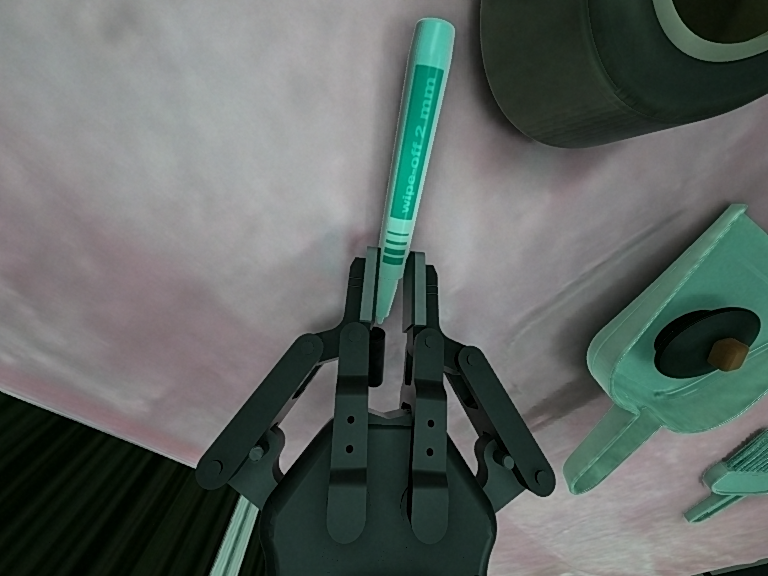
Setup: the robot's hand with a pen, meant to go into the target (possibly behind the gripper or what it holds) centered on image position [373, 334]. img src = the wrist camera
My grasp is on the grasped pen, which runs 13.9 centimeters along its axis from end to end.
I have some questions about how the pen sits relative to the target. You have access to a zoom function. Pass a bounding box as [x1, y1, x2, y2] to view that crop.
[340, 280, 440, 380]
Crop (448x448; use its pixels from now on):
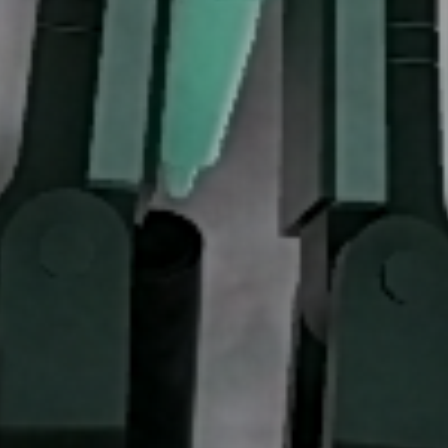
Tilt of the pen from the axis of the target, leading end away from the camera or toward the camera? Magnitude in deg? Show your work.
If it were straight, the pen would be seen about 53° from end-on
It's seen about 51° from end-on
Its back end leans 53 - 51 = 2° toward the camera, so its leading end points away from the camera
Final answer: away, 2 degrees
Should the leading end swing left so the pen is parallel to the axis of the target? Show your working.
Leading end at [176, 193]
20 mm back along its center line: [199, 78]
If it were straight, that would be at [176, 73]
The difference has a component of 22.4 px right
At about 7.46 px/mm, that's 22.4 / 7.46 = 3.0 mm
Its back end leans asin(3.0 / 20) = 9° that way, so its leading end points left
Final answer: no
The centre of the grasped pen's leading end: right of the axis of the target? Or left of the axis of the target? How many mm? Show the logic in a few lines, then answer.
Leading end at [176, 193], target at [147, 241]
Gap along the axis ≈ 6.6 mm
Pushed straight in, it lands at [177, 230]
Its miss has a component of 29.3 px right
Scale that way ≈ 6.93 px/mm
Offset = 29.3 / 6.93 = 4.2 mm
Final answer: right, 4.2 mm
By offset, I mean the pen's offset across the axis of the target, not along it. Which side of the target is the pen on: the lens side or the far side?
the far side
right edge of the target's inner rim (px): [190, 241]
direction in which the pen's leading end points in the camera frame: [-0.16, 0.85, 0.51]
